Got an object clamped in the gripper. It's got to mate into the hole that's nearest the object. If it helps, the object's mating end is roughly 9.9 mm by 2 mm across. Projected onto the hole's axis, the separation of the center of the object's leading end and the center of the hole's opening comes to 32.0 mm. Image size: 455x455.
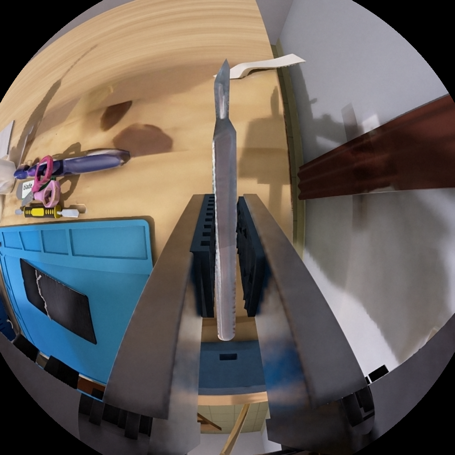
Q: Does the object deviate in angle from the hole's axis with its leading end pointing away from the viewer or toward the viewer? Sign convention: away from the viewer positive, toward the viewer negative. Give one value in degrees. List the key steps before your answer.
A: If it were straight, the object would be seen about 28° from end-on
It's seen about 42° from end-on
Its back end leans 42 - 28 = 14° away from the viewer, so its leading end points toward the viewer
Answer: -14
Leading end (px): [225, 339]
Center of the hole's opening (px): [228, 356]
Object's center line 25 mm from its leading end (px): [225, 308]
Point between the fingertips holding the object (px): [225, 220]
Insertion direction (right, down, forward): [0.00, 0.90, 0.44]
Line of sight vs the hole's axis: 23°
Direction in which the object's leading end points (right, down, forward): [0.01, 0.98, 0.20]
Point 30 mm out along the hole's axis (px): [228, 339]
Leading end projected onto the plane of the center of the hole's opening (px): [226, 358]
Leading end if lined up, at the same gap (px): [228, 337]
